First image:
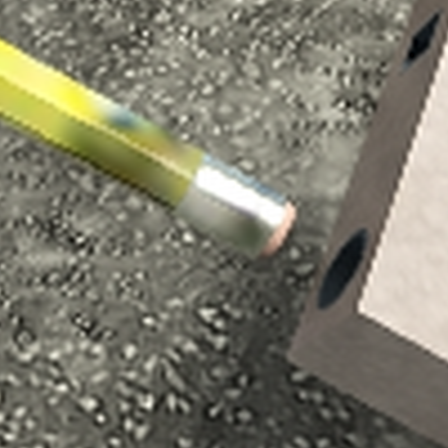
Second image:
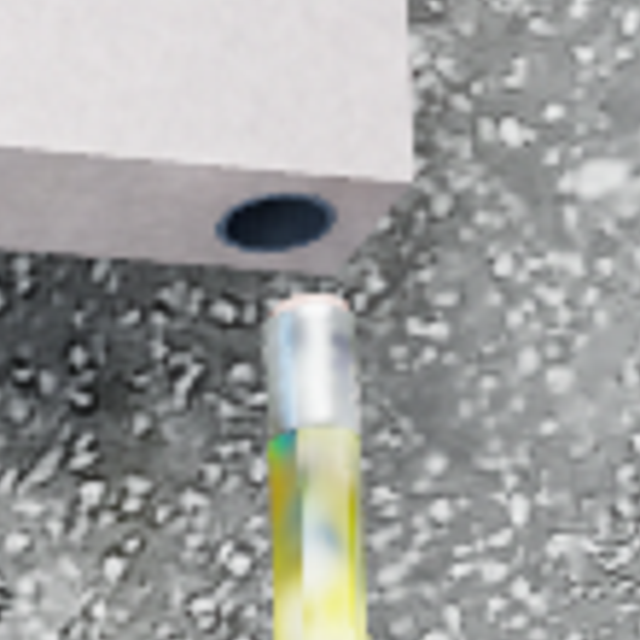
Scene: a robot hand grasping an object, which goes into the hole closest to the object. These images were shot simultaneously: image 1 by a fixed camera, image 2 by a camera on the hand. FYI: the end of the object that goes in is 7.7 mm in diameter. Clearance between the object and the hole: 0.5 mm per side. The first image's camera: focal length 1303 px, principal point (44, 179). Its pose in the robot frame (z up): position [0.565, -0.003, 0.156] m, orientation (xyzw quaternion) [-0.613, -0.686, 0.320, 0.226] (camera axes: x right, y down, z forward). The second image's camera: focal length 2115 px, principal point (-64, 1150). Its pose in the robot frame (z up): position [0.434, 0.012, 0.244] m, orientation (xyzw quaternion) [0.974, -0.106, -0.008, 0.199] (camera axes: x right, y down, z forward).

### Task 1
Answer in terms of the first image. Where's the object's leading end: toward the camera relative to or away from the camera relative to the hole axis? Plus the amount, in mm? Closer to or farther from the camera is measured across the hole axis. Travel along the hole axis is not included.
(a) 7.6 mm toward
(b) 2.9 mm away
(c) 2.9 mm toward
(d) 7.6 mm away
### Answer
c
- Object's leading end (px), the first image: (282, 231)
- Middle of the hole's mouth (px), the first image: (342, 269)
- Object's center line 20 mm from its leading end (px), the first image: (116, 141)
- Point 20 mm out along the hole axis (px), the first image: (182, 180)
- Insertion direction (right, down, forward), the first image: [0.88, 0.48, 0.05]
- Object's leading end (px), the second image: (304, 307)
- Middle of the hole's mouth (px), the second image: (275, 223)
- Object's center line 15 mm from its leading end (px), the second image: (310, 484)
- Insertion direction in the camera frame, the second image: [-0.03, -1.00, 0.07]
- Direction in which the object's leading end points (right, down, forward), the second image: [-0.02, -1.00, 0.05]
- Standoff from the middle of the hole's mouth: 8.4 mm
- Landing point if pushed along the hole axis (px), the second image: (300, 209)
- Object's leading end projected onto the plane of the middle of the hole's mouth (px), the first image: (351, 269)

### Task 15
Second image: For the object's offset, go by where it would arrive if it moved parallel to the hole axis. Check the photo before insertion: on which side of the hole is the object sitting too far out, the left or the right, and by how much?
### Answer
The right, 2.1 mm

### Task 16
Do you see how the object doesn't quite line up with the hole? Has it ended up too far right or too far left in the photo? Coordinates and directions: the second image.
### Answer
It's ended up too far right.
